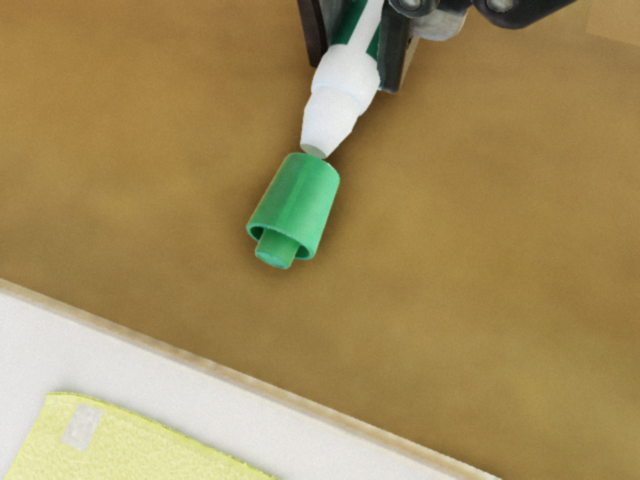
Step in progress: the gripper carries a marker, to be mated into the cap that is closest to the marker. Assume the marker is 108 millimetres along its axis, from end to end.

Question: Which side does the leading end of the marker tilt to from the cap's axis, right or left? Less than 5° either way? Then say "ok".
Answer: ok

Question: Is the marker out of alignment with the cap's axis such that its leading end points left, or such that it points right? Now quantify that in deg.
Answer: 0°

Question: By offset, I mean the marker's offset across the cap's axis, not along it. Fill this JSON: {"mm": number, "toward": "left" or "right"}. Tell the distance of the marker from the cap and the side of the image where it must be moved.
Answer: {"mm": 1.9, "toward": "right"}

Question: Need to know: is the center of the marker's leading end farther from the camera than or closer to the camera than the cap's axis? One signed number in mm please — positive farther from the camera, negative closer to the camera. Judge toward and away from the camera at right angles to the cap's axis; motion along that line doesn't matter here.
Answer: -0.3

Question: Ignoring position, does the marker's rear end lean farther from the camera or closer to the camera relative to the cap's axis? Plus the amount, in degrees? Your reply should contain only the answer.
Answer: closer, 8°

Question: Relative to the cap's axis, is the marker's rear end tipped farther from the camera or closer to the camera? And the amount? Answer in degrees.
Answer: closer, 8°

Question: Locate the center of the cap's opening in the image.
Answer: [312, 169]

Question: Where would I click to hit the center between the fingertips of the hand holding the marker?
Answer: [364, 54]

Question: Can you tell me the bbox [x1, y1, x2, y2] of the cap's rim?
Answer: [287, 153, 337, 184]

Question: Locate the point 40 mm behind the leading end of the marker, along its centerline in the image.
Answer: [369, 32]

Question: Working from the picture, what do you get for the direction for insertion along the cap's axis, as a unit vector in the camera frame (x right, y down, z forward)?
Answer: [-0.37, 0.87, -0.32]

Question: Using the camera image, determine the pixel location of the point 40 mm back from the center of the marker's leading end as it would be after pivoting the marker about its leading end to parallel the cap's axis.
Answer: [363, 43]

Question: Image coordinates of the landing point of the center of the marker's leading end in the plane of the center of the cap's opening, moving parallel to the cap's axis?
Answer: [306, 166]
